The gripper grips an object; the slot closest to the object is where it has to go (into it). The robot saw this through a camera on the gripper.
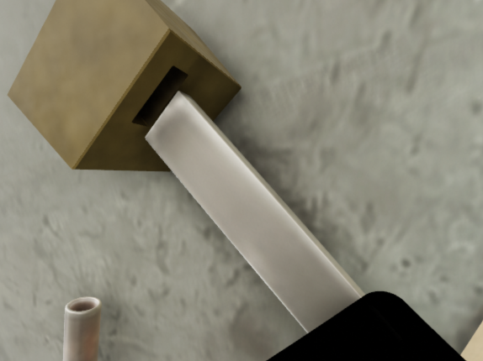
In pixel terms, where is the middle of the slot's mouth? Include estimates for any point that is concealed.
[159, 98]
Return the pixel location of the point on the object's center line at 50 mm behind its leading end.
[270, 237]
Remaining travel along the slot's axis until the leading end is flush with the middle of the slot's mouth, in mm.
2.0 mm
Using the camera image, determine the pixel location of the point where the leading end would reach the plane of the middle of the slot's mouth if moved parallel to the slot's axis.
[162, 111]
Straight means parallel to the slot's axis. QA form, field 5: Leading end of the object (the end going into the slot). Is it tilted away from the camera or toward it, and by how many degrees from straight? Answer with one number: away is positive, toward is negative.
3.8°
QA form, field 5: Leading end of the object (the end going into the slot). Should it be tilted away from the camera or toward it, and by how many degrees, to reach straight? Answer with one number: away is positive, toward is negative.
-3.8°
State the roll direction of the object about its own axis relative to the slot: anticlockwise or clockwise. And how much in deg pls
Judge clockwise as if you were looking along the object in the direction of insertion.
Anticlockwise, 0.5°
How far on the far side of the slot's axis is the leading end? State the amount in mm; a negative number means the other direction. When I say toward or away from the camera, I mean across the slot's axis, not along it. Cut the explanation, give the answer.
4.7
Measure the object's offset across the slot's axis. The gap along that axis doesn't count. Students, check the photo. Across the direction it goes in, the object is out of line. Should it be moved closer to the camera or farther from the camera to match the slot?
Closer
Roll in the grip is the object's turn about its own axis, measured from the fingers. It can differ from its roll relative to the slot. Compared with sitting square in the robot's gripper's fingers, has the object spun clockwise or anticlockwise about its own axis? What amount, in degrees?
Clockwise, 0.3°
